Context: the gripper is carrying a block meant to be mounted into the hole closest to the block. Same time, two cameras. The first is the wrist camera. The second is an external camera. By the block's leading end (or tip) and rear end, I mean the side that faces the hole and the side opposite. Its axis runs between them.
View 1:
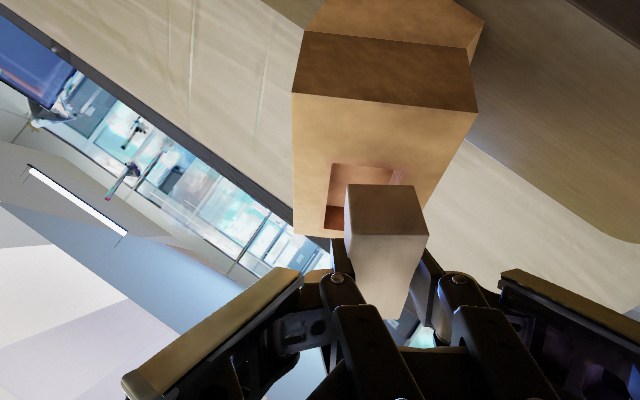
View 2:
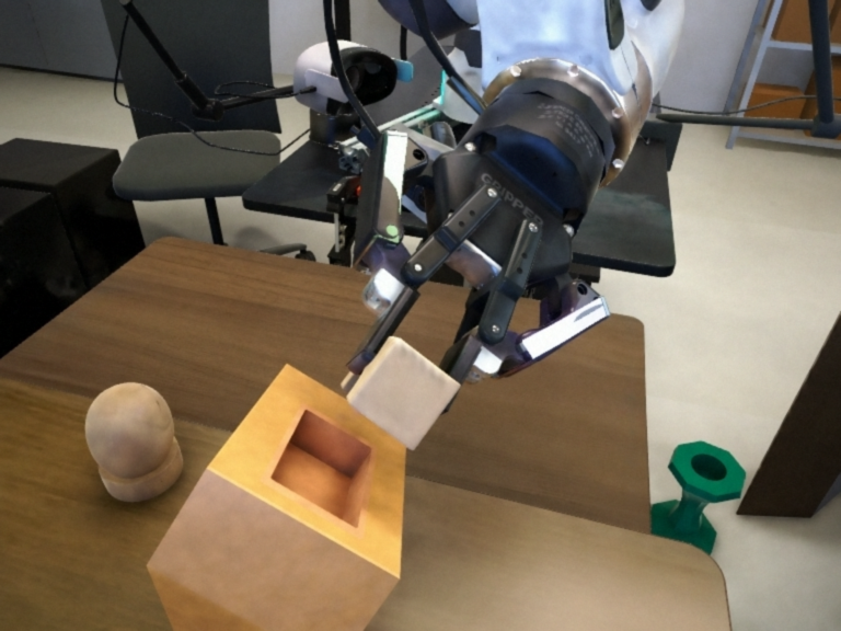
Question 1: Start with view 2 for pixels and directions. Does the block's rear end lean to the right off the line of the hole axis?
yes
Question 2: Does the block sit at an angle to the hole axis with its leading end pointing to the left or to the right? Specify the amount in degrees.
3° left
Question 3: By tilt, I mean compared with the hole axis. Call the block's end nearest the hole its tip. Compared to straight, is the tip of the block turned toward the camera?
Yes
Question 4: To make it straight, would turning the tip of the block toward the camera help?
No
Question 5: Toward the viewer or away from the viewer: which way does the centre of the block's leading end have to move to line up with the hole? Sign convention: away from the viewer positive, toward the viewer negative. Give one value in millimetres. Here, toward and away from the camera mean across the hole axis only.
-10.8
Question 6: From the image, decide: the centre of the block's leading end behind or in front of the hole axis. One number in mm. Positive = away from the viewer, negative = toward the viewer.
10.8
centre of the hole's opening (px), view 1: [358, 204]
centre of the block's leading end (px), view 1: [370, 232]
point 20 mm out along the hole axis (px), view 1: [356, 237]
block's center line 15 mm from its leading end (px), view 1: [374, 256]
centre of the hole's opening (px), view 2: [328, 461]
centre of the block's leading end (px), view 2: [372, 414]
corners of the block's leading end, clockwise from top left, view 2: [339, 384], [391, 423], [413, 452], [347, 403]
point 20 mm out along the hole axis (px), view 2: [355, 419]
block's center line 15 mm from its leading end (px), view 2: [394, 384]
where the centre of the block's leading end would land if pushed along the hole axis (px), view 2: [343, 457]
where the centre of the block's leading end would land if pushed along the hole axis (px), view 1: [372, 194]
